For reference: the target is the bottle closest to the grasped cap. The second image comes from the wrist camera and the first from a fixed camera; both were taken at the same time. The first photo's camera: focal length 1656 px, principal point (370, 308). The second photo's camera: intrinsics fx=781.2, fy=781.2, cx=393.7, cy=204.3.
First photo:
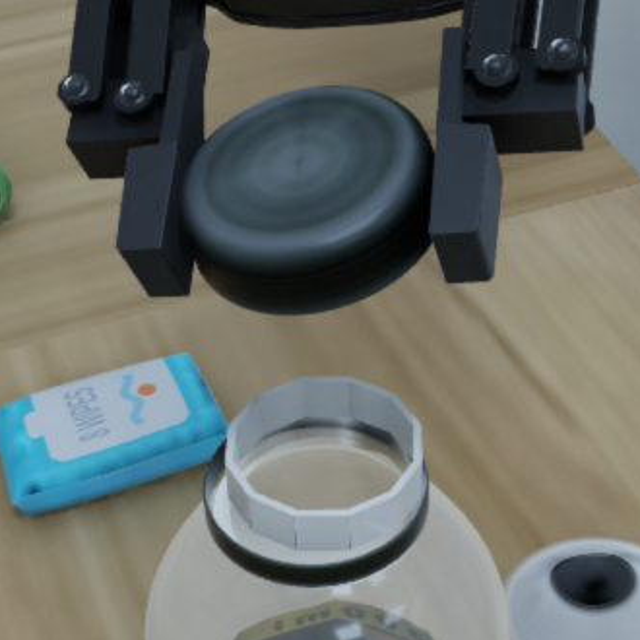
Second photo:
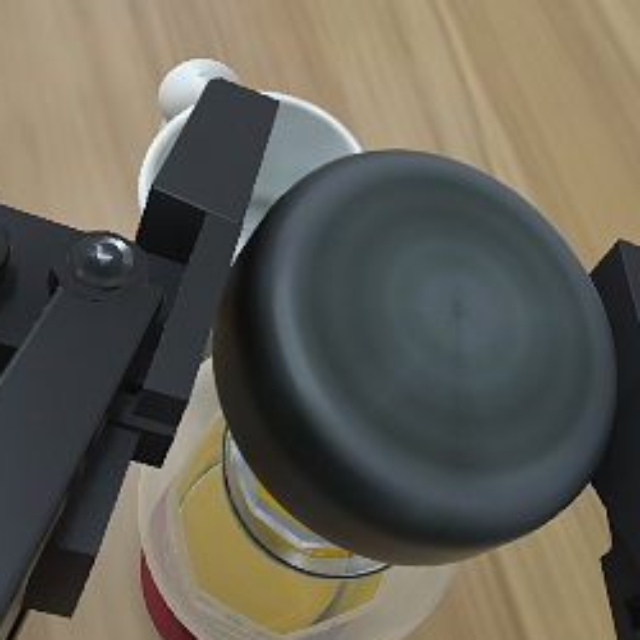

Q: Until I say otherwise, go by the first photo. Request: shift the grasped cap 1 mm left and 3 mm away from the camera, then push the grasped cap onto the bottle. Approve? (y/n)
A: No. That move goes the wrong way. Swing the grasped cap's rear end 13° right and 5° away from the camera, pivoting on its bottom. Move the grasped cap 1 mm left and 3 mm toward the camera. Then slide it straight on.
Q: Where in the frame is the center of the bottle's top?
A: (323, 443)
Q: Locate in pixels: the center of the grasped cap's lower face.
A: (319, 221)
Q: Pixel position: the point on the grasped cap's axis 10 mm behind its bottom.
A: (303, 175)
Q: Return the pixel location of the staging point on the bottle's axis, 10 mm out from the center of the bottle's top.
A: (321, 402)
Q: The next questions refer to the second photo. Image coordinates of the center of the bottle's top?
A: (343, 428)
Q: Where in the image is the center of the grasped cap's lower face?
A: (401, 358)
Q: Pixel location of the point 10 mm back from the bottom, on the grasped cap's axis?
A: (444, 322)
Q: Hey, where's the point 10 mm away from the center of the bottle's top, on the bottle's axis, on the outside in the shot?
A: (353, 413)
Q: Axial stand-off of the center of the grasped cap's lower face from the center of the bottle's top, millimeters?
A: 47 mm
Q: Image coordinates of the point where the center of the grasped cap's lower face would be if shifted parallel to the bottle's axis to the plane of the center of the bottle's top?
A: (337, 444)
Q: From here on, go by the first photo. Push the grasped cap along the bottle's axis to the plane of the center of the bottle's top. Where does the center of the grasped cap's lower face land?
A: (327, 432)
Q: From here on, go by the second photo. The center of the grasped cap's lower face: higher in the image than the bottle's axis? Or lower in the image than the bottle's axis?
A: lower
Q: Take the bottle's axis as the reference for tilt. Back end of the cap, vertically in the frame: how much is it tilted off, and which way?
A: 5°, up
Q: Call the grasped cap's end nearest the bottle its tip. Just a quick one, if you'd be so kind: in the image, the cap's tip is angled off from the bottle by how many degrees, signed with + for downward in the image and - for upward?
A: +5°
